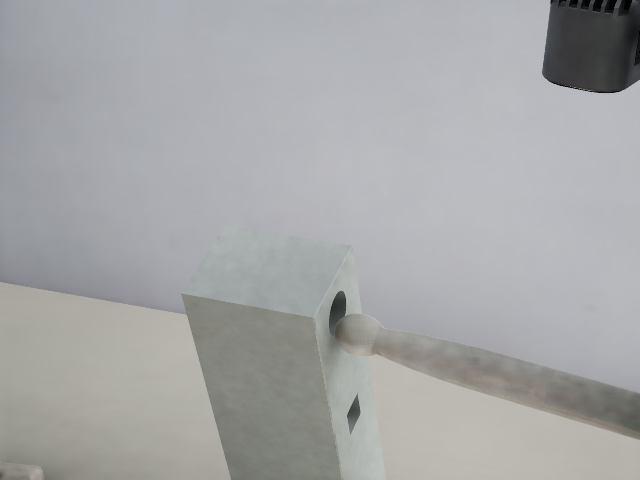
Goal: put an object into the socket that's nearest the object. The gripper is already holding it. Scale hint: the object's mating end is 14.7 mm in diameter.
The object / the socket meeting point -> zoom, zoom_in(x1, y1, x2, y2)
zoom_in(260, 220, 470, 430)
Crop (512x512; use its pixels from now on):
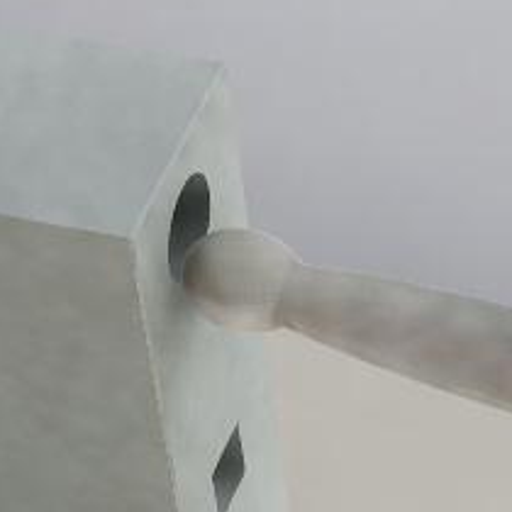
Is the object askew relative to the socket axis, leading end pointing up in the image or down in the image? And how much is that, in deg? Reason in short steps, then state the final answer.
Leading end at (185, 263)
30 mm back along its center line: (376, 319)
If it were straight, that would be at (385, 301)
The difference has a component of 19.9 px down in the image
At about 7.24 px/mm, that's 19.9 / 7.24 = 2.7 mm
Its back end leans asin(2.7 / 30) = 5° that way, so its leading end points up in the image
Answer: Up, 5°
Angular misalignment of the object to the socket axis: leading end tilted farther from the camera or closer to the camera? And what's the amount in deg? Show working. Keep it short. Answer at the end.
If it were straight, the object would be seen about 71° from end-on
It's seen about 67° from end-on
Its back end leans 71 - 67 = 4° closer to the camera, so its leading end points farther from the camera
Answer: Farther, 4°
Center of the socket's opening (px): (189, 228)
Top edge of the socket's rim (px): (199, 172)
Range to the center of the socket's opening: 43.7 cm
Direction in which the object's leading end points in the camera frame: [-0.88, -0.23, 0.42]
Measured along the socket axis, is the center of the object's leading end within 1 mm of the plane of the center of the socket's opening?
Yes
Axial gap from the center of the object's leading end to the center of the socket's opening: 0.5 mm
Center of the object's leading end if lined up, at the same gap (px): (193, 229)
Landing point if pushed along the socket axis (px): (181, 263)
